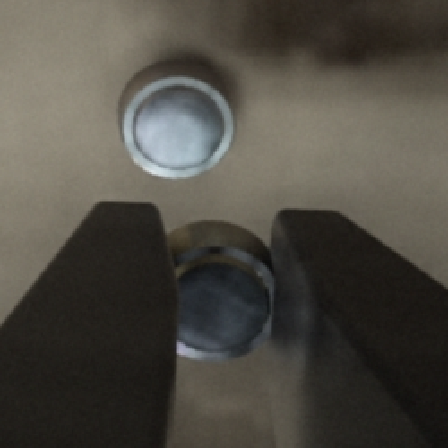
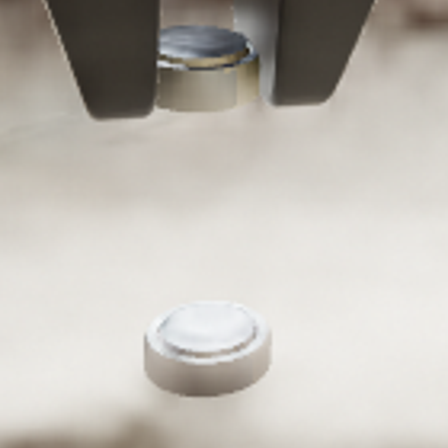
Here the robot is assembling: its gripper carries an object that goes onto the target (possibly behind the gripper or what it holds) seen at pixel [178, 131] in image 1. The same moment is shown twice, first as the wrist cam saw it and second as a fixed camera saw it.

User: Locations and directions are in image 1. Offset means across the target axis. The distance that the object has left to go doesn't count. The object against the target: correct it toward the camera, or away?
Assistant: toward the camera
